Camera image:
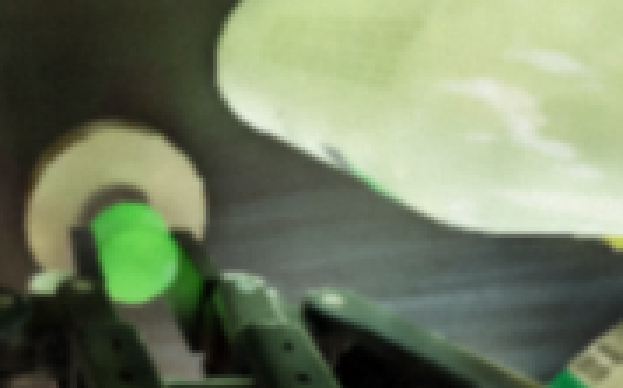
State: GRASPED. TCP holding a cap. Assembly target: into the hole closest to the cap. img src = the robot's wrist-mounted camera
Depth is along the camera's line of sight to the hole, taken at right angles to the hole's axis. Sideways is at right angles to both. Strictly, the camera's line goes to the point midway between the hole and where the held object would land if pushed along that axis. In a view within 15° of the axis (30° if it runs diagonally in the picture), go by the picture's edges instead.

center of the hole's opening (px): [116, 222]
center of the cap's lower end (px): [125, 239]
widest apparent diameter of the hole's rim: 81 px
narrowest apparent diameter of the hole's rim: 74 px
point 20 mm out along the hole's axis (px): [128, 246]

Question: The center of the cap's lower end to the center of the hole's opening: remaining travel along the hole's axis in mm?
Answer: Unclear at this size: probably 5 to 24 mm. A closer look would help.
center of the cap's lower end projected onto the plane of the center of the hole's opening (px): [119, 225]
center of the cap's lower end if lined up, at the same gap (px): [123, 235]
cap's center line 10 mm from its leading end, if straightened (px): [132, 252]

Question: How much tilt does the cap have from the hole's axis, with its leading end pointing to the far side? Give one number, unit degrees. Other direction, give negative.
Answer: -2

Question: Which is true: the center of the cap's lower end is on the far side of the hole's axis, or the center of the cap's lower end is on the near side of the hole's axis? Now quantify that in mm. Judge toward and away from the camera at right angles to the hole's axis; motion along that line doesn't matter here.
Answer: far side, 1.6 mm
